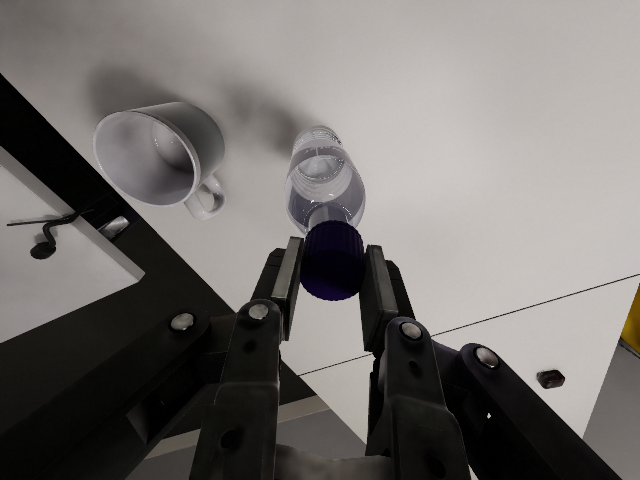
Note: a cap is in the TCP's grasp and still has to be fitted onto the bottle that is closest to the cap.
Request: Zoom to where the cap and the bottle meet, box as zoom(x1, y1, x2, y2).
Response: zoom(260, 100, 430, 270)
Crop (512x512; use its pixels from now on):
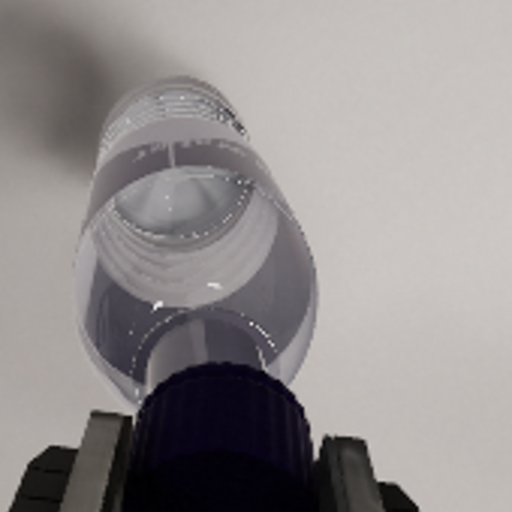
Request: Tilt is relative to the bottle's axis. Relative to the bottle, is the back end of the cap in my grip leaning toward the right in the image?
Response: No
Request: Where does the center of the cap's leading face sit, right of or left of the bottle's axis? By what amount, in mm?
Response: right, 1.1 mm
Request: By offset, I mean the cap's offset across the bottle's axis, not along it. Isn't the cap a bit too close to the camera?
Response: Yes
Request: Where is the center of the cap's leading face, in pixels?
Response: [221, 437]
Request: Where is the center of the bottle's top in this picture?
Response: [206, 378]
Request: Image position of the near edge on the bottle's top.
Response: [195, 310]
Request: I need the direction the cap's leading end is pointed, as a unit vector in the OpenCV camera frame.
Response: [0.07, -0.54, 0.84]
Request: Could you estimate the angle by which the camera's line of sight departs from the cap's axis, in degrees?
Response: 34°
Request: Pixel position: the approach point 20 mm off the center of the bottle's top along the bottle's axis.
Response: [214, 431]
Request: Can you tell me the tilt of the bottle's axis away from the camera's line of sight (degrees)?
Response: 30°
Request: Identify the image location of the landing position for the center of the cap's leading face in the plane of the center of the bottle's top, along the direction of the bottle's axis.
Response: [207, 352]
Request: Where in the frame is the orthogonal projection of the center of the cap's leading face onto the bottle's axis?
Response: [219, 465]
